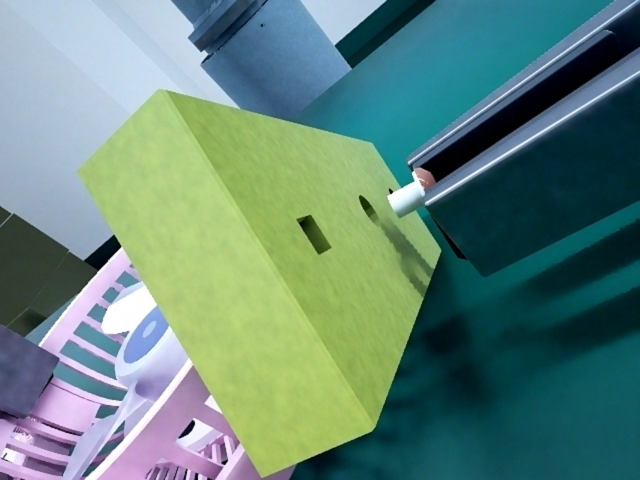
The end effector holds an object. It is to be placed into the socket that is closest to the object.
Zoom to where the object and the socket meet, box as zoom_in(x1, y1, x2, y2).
zoom_in(350, 130, 470, 250)
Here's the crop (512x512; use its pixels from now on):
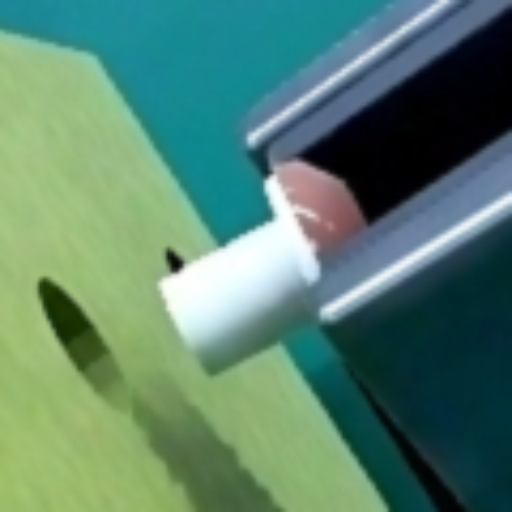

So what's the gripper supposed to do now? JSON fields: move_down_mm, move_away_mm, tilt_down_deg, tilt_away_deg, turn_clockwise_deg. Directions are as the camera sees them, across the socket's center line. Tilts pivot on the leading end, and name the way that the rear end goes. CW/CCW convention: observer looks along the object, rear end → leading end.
{"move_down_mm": -2.6, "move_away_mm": -1.0, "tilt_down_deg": -5, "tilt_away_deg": -3, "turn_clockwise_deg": 0}
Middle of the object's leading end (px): (187, 329)
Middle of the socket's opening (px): (85, 345)
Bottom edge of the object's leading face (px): (213, 377)
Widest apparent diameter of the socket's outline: 162 px
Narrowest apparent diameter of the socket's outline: 38 px
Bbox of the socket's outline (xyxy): [37, 278, 131, 413]
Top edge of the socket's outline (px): (40, 277)
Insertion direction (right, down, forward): [-0.78, 0.51, 0.36]
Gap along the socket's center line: 5.7 mm
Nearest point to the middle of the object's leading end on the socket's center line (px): (161, 295)
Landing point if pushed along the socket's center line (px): (111, 378)
